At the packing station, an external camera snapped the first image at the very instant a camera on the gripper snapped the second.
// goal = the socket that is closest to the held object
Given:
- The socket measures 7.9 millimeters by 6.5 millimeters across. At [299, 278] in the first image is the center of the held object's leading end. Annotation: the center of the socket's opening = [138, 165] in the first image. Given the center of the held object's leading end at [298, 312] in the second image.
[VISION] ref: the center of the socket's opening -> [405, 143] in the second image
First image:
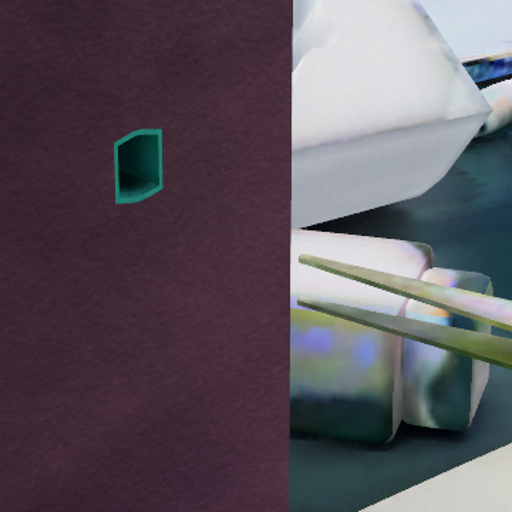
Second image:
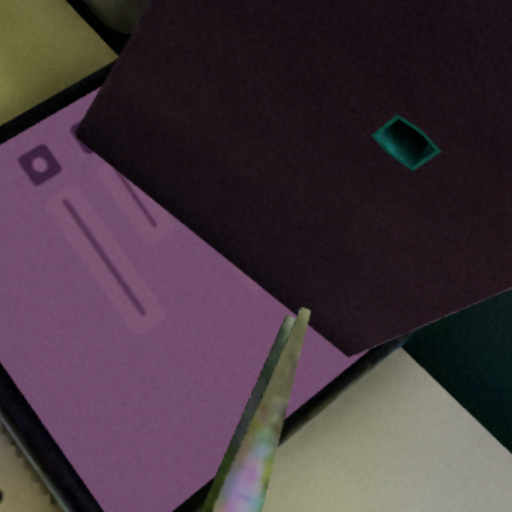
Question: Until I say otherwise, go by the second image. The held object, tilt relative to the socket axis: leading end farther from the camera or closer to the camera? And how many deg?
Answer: closer, 5 degrees

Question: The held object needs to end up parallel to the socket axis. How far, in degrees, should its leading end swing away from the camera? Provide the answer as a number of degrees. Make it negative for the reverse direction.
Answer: 5

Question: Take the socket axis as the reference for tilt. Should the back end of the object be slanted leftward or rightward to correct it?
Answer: It should be slanted leftward.

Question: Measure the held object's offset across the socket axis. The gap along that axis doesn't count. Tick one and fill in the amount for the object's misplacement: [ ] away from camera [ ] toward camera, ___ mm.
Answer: Away from camera, 8.3 mm

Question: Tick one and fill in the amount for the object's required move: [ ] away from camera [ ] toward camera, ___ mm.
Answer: Toward camera, 8.3 mm
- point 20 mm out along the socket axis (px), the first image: [252, 207]
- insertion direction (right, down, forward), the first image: [-0.73, -0.24, 0.64]
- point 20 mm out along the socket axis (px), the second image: [329, 254]
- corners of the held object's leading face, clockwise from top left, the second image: [284, 314], [302, 305], [312, 310], [294, 319]
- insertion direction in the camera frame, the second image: [0.53, -0.73, 0.43]
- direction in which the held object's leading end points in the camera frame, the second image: [0.32, -0.88, 0.35]
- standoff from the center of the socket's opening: 25.3 mm
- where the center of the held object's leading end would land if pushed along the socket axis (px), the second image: [392, 173]
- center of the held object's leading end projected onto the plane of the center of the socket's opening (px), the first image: [154, 221]

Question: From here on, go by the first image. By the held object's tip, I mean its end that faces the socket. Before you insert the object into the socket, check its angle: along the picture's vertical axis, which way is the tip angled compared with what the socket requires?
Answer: Down

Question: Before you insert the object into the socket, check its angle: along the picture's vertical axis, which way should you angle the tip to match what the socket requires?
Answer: Up

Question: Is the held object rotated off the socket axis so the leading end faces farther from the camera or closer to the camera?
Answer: closer
